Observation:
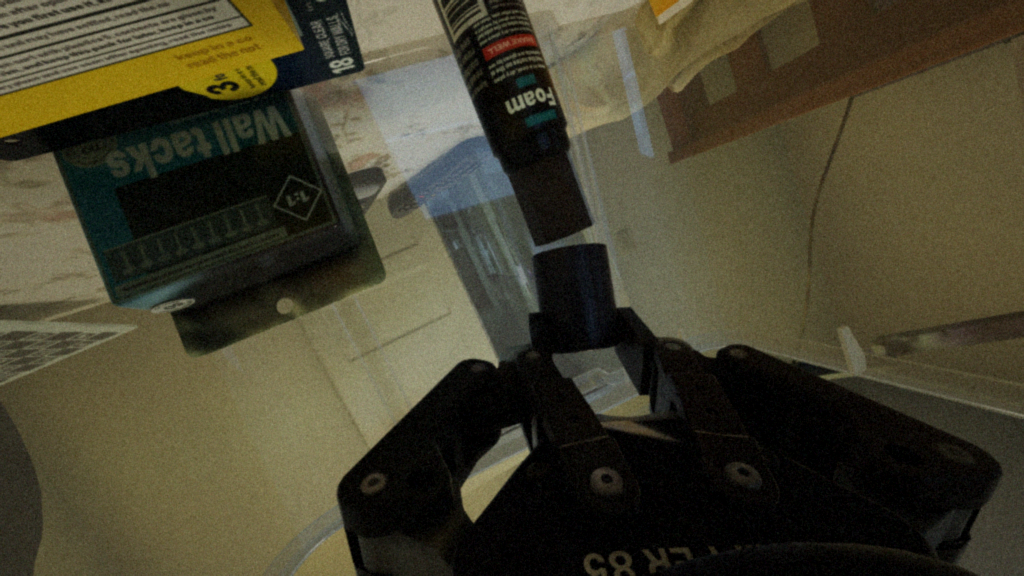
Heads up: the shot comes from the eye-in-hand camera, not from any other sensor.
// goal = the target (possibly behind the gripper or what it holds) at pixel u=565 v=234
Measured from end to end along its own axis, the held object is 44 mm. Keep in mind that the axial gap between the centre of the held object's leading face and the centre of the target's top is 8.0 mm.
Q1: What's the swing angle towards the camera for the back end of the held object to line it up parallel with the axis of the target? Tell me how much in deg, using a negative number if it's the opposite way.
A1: -16
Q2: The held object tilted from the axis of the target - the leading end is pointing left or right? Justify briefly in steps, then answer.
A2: Leading end at (568, 252)
30 mm back along its center line: (578, 317)
If it were straight, that would be at (590, 311)
The difference has a component of 13.4 px left
At about 2.2 px/mm, that's 13.4 / 2.2 = 6.1 mm
Its back end leans asin(6.1 / 30) = 12° that way, so its leading end points right
So: Right
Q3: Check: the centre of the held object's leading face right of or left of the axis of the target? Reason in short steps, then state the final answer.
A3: Leading end at (568, 252), target at (565, 234)
Gap along the axis ≈ 8.0 mm
Pushed straight on, it lands at (562, 236)
Its miss has a component of 3.6 px left
Scale that way ≈ 2.24 px/mm
Offset = 3.6 / 2.24 = 1.6 mm
So: Left
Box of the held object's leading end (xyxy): [530, 243, 606, 260]
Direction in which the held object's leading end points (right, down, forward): [-0.14, -0.99, 0.08]
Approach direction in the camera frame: [-0.38, -0.91, -0.15]
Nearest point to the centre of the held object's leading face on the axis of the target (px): (571, 251)
